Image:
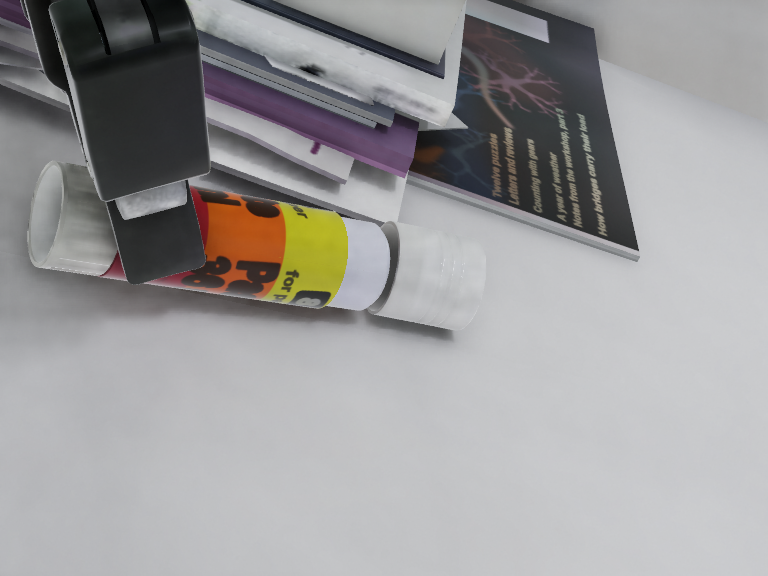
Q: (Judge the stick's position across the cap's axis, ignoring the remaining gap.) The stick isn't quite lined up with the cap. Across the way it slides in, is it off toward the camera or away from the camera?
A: toward
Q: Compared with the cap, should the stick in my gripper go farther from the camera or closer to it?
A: It should go farther from the camera.
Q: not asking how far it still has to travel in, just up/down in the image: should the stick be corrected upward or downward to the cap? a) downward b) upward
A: b
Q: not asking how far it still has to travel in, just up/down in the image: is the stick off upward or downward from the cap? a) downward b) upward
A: a
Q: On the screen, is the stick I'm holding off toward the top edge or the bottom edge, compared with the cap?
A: bottom
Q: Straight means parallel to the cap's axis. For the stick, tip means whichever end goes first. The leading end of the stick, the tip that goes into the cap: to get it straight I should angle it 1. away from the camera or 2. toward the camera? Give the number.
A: 2
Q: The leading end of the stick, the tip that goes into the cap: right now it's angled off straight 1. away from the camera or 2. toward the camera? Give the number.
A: 1
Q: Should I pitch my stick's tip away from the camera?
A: No.
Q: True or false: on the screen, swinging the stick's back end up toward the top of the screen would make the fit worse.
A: False
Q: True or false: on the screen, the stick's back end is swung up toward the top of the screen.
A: False
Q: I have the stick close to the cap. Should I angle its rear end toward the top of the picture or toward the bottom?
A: Top
